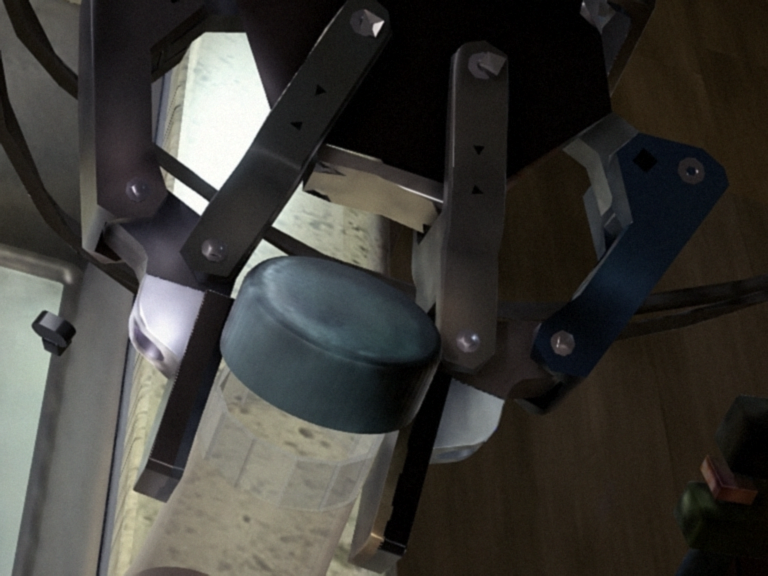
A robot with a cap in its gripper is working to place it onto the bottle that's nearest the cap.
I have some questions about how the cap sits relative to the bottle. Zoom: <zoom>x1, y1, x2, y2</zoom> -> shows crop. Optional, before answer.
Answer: <zoom>120, 186, 510, 576</zoom>
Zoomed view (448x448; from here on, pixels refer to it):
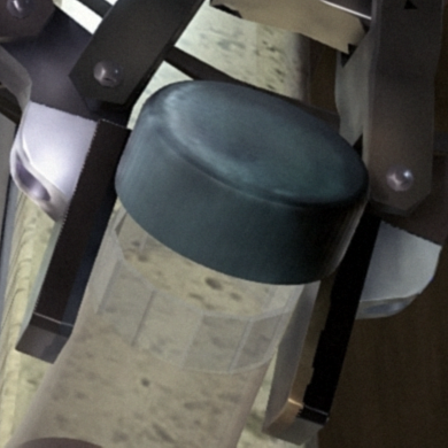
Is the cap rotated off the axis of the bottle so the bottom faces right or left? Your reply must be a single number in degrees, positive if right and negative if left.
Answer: 0
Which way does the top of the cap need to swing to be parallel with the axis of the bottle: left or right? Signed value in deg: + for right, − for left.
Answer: 0
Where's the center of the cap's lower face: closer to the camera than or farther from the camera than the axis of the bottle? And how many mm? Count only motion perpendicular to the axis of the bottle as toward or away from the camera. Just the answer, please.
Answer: 3 mm closer
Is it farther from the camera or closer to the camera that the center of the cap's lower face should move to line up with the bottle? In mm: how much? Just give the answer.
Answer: 3 mm farther
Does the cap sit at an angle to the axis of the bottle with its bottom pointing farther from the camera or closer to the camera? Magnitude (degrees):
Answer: 4 degrees closer
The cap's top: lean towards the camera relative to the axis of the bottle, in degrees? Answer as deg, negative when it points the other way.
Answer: -4
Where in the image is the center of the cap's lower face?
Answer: (228, 216)
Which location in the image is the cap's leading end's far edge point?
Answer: (248, 167)
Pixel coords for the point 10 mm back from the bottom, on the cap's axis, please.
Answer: (248, 167)
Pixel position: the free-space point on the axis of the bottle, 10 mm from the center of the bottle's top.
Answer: (224, 209)
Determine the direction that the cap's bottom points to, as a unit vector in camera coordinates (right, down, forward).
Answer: [-0.35, 0.84, 0.41]
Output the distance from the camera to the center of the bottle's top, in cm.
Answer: 54.2 cm
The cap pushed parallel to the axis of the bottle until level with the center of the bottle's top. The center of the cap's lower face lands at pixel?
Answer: (207, 267)
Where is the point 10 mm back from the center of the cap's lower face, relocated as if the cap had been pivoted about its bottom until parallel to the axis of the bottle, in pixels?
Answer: (247, 169)
